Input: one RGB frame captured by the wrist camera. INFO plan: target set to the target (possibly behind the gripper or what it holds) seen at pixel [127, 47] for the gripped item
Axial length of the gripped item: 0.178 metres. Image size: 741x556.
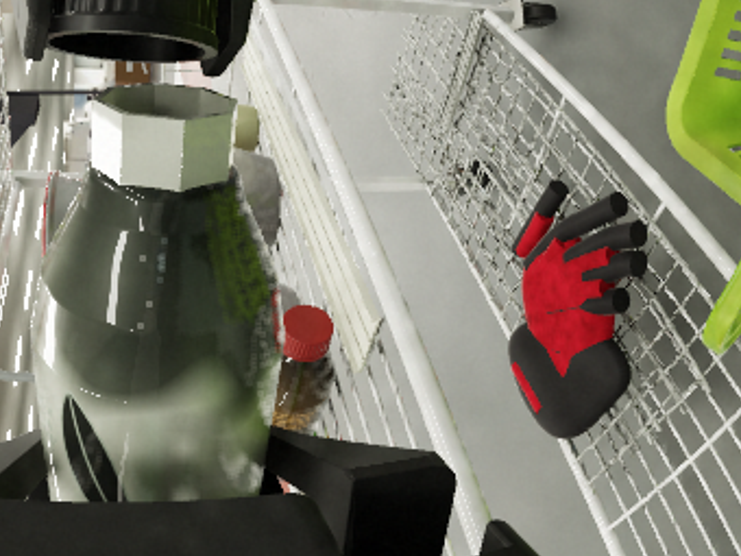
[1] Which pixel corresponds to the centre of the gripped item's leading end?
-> (167, 98)
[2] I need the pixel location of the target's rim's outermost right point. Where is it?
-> (206, 52)
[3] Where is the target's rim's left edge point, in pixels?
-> (48, 44)
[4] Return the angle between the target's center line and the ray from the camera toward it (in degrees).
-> 80.3°
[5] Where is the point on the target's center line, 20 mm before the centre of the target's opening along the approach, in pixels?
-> (121, 160)
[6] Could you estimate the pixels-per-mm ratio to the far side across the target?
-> 1.0
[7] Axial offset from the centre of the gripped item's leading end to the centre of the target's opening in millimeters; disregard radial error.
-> 8.5 mm
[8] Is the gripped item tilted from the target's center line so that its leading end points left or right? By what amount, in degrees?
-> Left, 0.5°
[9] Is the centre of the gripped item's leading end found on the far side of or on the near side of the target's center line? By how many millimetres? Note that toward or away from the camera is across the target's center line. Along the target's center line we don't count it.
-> Hard to tell from this view: probably between 0.0 mm and 10.0 mm to the far side. I'd look again from closer, or from another side.
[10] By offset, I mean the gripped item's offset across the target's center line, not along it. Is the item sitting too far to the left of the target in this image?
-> No
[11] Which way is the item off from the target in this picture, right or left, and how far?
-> Right, 7.6 mm
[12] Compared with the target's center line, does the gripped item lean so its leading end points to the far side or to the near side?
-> Near side
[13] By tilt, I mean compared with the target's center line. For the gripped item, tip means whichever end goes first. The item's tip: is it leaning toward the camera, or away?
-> toward
